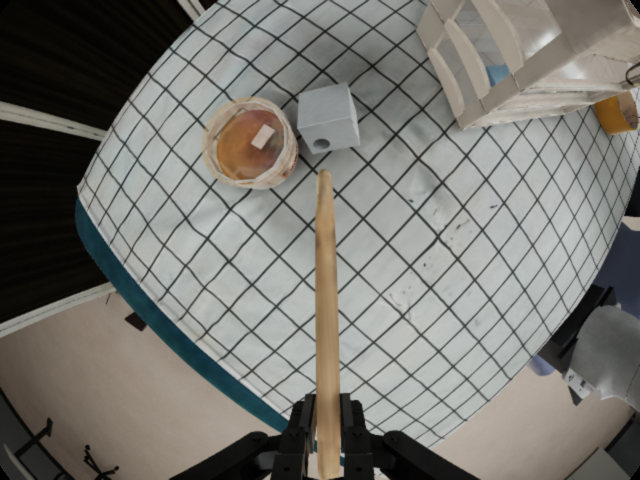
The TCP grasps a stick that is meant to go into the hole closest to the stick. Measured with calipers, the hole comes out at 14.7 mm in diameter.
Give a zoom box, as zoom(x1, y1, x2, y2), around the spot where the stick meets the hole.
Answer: zoom(230, 90, 370, 230)
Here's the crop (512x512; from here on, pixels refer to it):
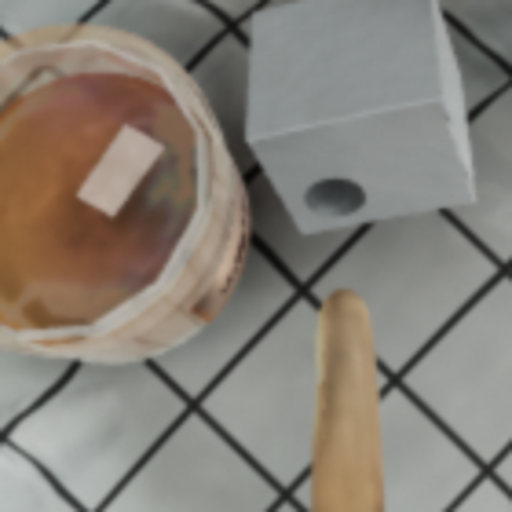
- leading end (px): (343, 296)
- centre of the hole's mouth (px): (335, 197)
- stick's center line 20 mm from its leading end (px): (345, 372)
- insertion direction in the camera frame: [-0.01, -0.95, 0.32]
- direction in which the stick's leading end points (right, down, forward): [-0.01, -0.94, 0.35]
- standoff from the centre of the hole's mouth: 29.3 mm
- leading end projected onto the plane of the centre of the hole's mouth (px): (341, 195)
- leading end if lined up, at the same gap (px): (336, 298)
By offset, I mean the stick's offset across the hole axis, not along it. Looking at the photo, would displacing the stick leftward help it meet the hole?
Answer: Yes
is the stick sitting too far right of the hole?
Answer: yes
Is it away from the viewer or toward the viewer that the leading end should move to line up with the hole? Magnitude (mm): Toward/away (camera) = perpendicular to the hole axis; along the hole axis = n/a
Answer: 0.8 mm away
